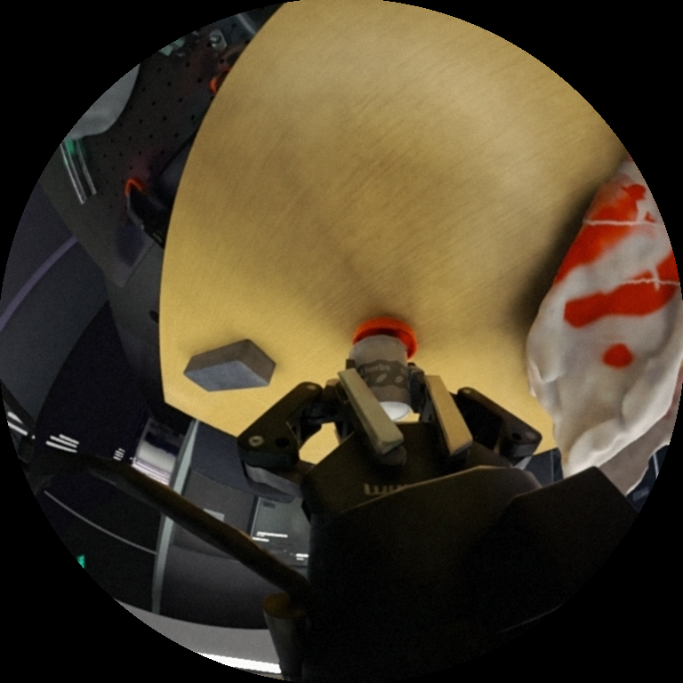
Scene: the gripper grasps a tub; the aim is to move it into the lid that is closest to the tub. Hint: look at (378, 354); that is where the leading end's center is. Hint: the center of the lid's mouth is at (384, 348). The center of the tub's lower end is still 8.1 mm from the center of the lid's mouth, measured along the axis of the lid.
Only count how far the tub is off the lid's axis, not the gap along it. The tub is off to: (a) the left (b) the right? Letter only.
a
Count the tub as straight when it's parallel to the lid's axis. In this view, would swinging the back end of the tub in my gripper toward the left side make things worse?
No
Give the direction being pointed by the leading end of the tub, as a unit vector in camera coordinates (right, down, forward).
[0.01, -0.75, 0.66]
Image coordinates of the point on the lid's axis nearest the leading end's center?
(384, 356)
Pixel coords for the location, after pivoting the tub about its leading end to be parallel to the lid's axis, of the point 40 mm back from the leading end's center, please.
(374, 401)
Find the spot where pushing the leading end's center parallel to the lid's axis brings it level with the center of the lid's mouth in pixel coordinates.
(378, 346)
